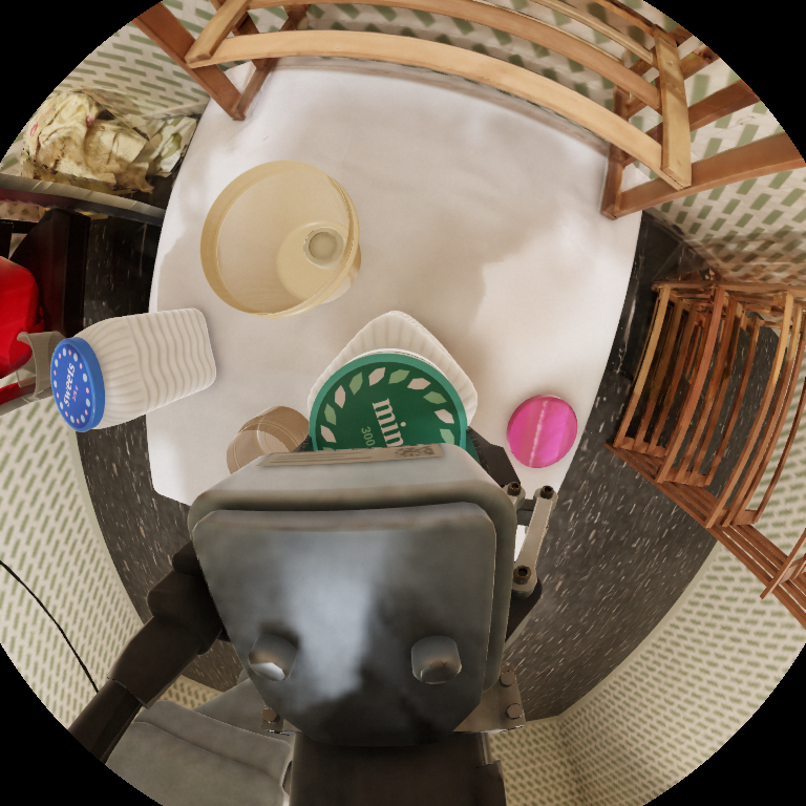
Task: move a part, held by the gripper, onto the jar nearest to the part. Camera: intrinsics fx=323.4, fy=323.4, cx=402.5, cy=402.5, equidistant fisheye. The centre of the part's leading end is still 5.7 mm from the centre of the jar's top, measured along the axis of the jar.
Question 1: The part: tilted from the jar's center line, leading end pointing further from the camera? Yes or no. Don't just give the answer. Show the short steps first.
Leading end at (388, 429)
10 mm back along its center line: (387, 434)
If it were straight, that would be at (387, 436)
The difference has a component of 1.6 px nearer to the camera
At about 1.71 px/mm, that's 1.6 / 1.71 = 0.9 mm
Its rear end leans asin(0.9 / 10) = 5° that way, so its leading end points further from the camera
Answer: yes
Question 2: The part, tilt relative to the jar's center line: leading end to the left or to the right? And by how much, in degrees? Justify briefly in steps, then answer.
Leading end at (388, 429)
10 mm back along its center line: (387, 434)
If it were straight, that would be at (387, 436)
The difference has a component of 0.2 px to the left
At about 1.85 px/mm, that's 0.2 / 1.85 = 0.1 mm
Its rear end leans asin(0.1 / 10) = 1° that way, so its leading end points to the right
Answer: right, 1°
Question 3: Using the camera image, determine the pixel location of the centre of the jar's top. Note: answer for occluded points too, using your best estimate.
(389, 424)
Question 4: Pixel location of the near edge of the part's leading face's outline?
(397, 352)
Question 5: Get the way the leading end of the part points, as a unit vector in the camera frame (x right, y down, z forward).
[0.00, -0.18, 0.98]
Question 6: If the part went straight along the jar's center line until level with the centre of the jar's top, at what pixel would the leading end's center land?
(388, 426)
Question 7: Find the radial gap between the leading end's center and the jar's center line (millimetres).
1.2 mm
